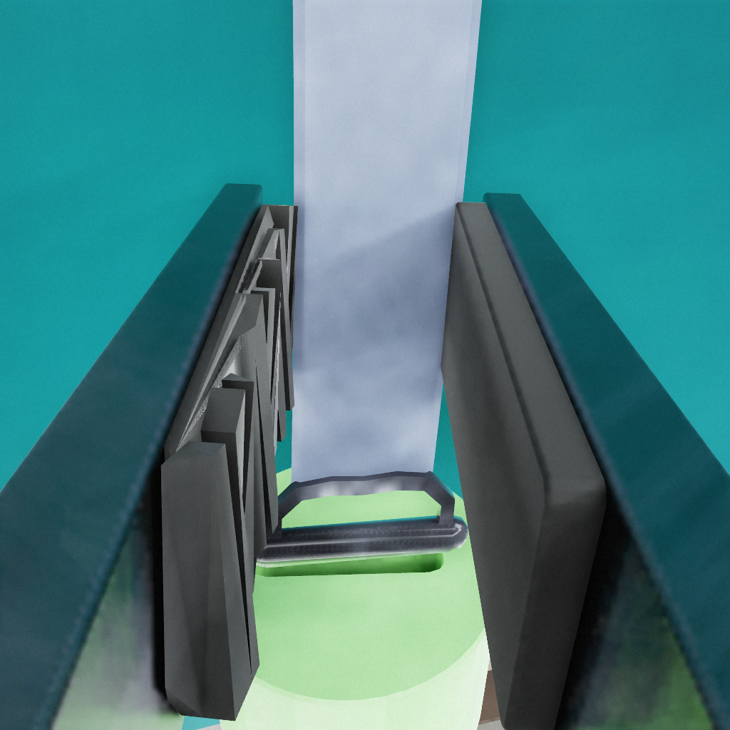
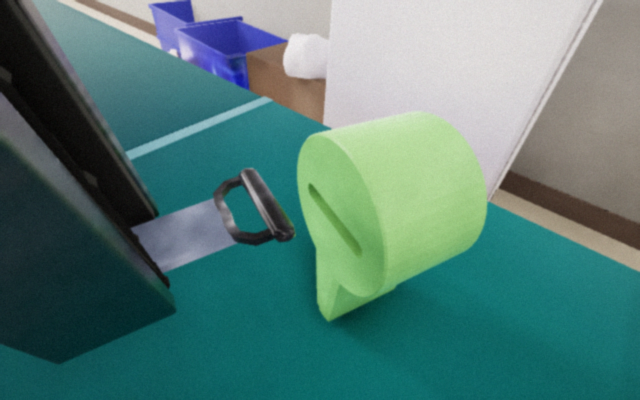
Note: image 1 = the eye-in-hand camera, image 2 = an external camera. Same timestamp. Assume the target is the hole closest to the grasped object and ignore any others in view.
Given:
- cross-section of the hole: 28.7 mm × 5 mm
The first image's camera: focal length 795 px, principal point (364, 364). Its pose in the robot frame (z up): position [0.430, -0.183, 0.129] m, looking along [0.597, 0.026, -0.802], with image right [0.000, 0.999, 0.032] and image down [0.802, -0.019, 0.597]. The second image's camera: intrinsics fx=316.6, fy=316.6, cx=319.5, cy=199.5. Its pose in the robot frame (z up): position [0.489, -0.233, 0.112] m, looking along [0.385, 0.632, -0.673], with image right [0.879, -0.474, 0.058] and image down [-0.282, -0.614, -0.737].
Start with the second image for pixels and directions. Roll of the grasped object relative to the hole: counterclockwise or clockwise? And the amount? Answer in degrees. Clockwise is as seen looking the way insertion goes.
counterclockwise, 4°
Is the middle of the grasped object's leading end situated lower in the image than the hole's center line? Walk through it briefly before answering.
Leading end at (273, 196), hole at (332, 217)
Gap along the axis ≈ 15.9 mm
Pushed straight in, it lands at (333, 179)
Its miss has a component of 36.0 px up in the image
Scale that way ≈ 3.87 px/mm
Offset = 36.0 / 3.87 = 9.3 mm
=> no
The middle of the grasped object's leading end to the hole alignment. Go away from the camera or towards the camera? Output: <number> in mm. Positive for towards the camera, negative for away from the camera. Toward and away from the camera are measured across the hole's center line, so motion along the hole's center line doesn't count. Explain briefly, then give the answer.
The second image: leading end at (273, 196), hole at (332, 217)
The first image: leading end at (358, 555), hole at (347, 561)
Let g be the gap along the axis, d the offset away from the second image's camera, and s the offset downward in the second image
s ≈ -9.3 mm
In the second image it looks 11.1 mm out along the axis: 0.92 g + 0.4 d + 0.02 s = 11.1
In the first image it looks 1.4 mm across the axis (right is positive): 0.68 d - 0.74 s = 1.4
Solving: g = 15.8 mm, d = -8.1 mm
=> -8.1
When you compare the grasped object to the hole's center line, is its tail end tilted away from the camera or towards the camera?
away
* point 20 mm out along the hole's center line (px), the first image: (345, 463)
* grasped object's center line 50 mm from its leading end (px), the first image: (353, 152)
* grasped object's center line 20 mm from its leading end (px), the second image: (186, 233)
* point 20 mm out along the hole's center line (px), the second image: (262, 242)
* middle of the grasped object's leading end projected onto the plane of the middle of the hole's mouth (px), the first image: (359, 631)
